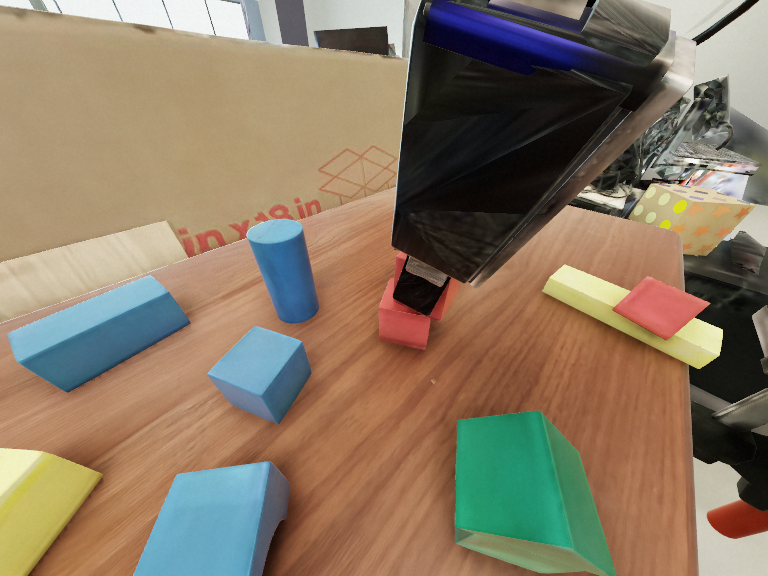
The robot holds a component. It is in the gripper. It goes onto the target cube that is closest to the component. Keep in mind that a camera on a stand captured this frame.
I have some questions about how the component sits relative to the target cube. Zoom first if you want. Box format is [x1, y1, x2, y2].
[350, 230, 510, 390]
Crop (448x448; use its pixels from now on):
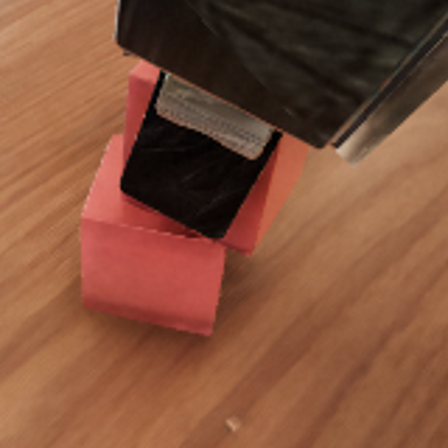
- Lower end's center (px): (212, 187)
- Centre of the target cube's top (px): (165, 183)
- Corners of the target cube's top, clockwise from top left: (112, 131), (242, 153), (229, 245), (78, 216)
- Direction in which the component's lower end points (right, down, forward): [-0.05, 0.77, 0.64]
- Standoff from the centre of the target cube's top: 1 mm
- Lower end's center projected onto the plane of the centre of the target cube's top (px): (212, 189)

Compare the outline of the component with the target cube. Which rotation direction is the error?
Clockwise

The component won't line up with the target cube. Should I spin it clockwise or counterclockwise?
Spin it 18° counterclockwise.

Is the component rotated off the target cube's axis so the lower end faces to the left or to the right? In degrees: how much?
2° left

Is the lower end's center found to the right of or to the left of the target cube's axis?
Right

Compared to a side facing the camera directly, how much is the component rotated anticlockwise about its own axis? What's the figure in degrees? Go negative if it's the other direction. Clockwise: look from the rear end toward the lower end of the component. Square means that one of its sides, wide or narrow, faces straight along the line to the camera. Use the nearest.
-17
